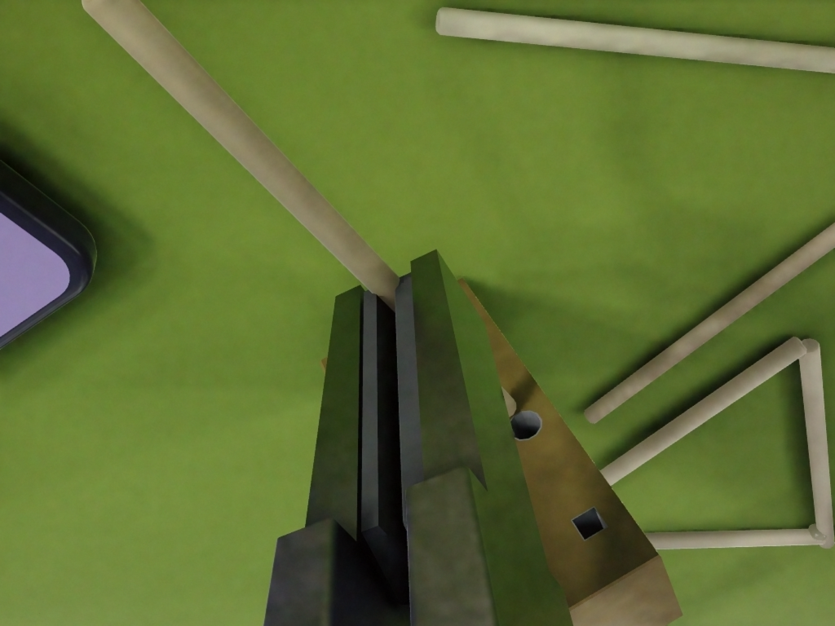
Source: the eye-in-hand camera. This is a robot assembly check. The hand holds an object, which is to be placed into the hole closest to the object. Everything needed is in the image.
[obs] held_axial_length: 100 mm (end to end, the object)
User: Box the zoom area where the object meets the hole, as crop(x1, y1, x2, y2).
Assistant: crop(440, 350, 560, 470)
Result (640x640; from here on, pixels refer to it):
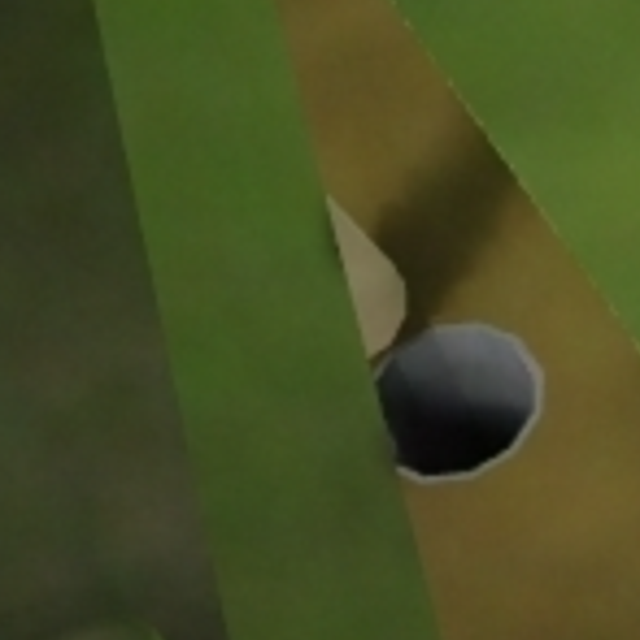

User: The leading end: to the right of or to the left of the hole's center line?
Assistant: Left

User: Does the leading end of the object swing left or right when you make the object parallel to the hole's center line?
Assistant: Left

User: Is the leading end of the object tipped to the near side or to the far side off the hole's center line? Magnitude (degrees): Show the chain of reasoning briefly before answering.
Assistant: If it were straight, the object would be seen about 39° from end-on
It's seen about 31° from end-on
Its back end leans 39 - 31 = 8° to the near side, so its leading end points to the far side
Final answer: 8° to the far side

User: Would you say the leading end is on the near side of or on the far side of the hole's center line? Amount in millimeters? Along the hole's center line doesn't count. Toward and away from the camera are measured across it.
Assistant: 4.5 mm to the far side
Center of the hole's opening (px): (450, 401)
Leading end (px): (353, 314)
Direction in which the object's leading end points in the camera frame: [0.44, 0.46, 0.77]
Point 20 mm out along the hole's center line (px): (265, 33)

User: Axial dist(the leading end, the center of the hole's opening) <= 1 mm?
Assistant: Yes
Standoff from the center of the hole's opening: 0.7 mm
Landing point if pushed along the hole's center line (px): (359, 325)
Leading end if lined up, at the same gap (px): (445, 390)
